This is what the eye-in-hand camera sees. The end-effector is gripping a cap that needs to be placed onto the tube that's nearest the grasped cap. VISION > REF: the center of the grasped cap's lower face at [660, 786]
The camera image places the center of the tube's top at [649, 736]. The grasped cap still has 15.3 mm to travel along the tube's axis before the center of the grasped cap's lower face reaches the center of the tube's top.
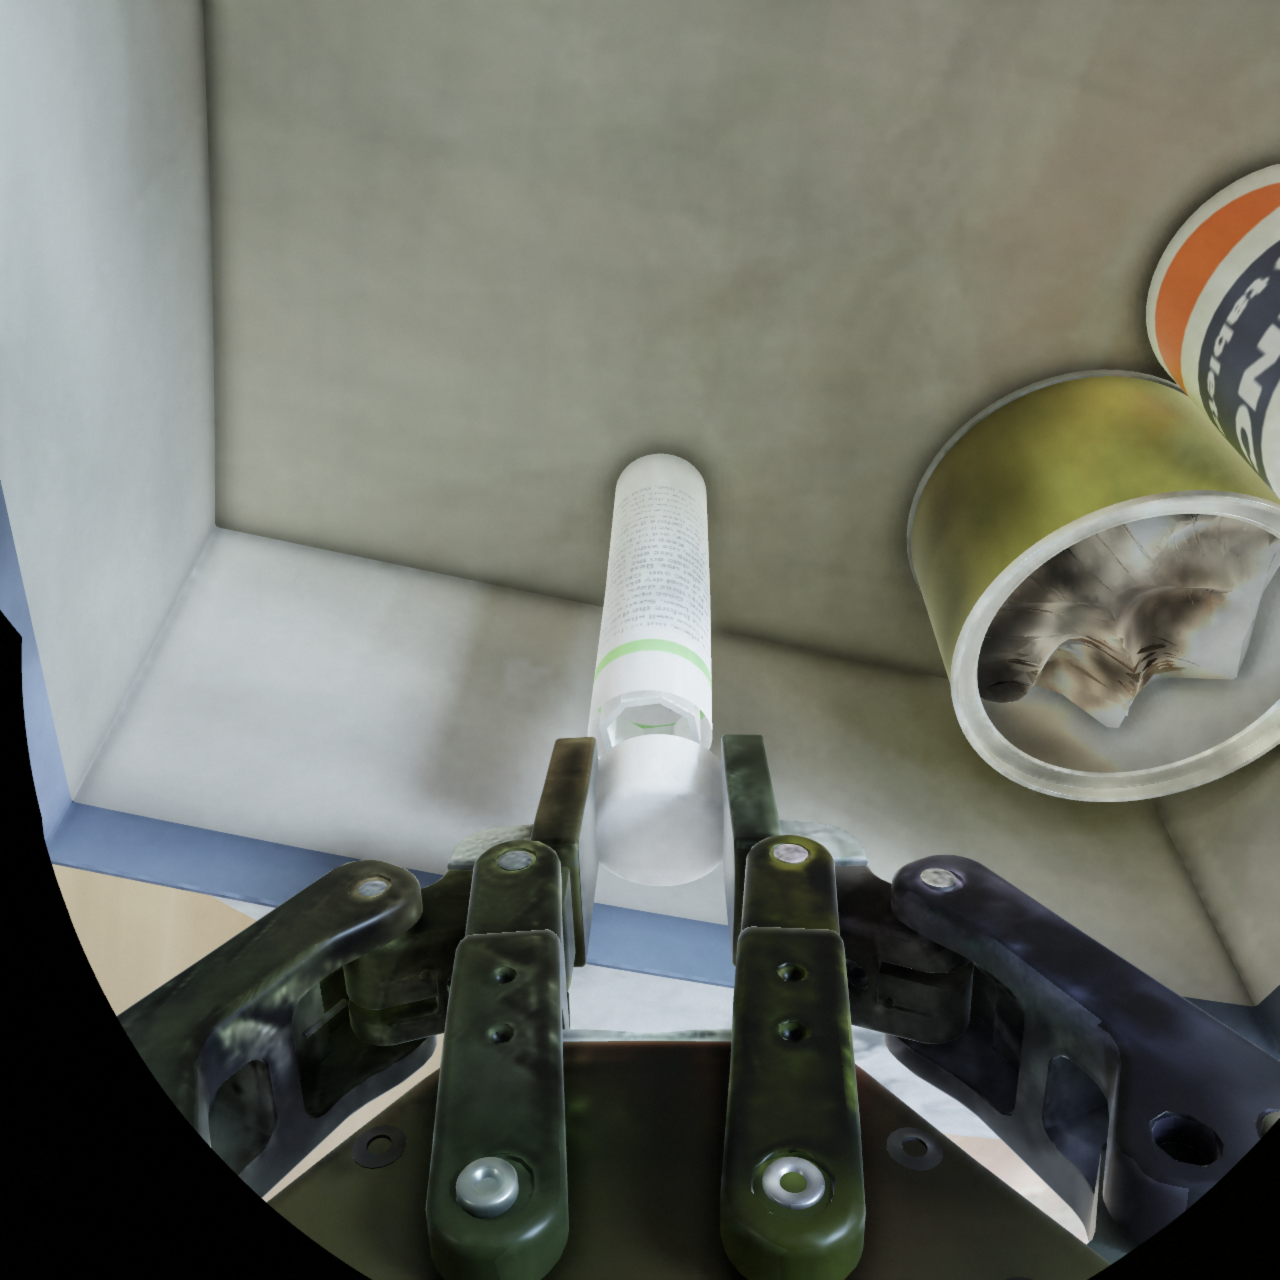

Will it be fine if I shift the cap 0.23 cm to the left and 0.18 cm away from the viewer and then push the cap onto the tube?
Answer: Not yet. Swing the cap's tail end 5° away from the viewer, pivoting on its leading end. Then make that move, and slide it straight on.
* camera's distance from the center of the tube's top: 20.9 cm
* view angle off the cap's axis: 39°
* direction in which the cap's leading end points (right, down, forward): [0.04, -0.53, 0.85]
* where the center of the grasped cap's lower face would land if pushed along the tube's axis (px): [661, 729]
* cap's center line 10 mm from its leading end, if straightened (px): [659, 827]
